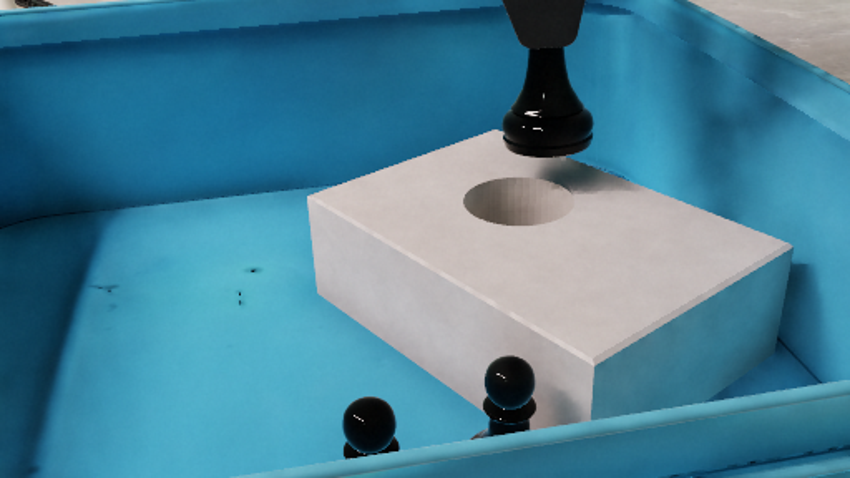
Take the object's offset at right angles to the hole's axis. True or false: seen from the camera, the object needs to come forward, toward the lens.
True

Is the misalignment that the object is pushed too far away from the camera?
Yes

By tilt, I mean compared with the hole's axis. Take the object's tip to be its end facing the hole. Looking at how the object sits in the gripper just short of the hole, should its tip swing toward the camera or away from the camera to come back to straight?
Its tip should swing 4° away from the camera.

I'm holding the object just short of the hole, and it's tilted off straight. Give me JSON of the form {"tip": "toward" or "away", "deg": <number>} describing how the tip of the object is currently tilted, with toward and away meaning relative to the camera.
{"tip": "toward", "deg": 4}

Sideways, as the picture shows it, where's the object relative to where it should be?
Too far right

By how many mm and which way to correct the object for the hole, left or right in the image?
6.0 mm left

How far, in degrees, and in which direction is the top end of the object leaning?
3° to the left

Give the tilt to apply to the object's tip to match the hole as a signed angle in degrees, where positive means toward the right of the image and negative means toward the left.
-3°

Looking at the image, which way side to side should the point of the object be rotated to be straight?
Left
